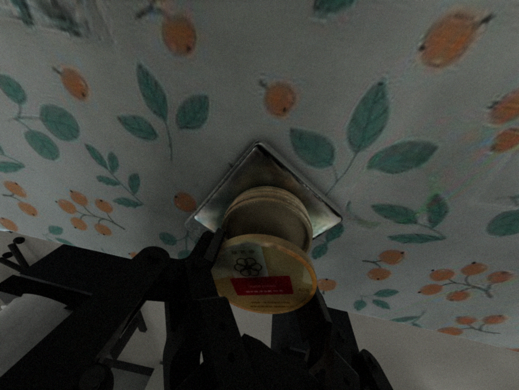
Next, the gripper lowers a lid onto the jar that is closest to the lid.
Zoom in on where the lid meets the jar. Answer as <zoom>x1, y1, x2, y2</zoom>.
<zoom>190, 180, 360, 350</zoom>
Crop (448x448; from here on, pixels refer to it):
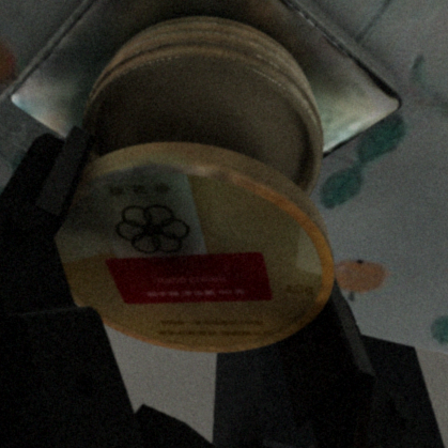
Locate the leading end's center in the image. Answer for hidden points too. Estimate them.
[187, 247]
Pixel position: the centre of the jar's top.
[197, 159]
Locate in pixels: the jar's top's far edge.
[187, 238]
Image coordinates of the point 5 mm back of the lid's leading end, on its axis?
[185, 264]
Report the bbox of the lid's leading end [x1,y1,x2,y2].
[55, 141, 329, 328]
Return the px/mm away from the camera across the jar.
2.5
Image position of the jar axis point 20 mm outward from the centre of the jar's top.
[190, 214]
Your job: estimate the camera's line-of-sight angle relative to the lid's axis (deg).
53 degrees
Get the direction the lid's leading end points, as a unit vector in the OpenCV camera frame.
[0.12, -0.47, 0.87]
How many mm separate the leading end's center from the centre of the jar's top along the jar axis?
21 mm
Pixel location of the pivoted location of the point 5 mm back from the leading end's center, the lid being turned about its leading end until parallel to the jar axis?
[185, 264]
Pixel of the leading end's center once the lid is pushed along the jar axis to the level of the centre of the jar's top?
[195, 189]
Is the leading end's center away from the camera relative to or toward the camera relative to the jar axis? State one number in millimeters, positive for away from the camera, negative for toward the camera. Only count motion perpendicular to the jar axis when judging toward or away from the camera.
12
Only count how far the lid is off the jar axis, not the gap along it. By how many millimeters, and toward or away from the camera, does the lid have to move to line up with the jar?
12 mm toward the camera.
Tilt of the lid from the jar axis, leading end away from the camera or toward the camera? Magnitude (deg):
Away, 1 degree
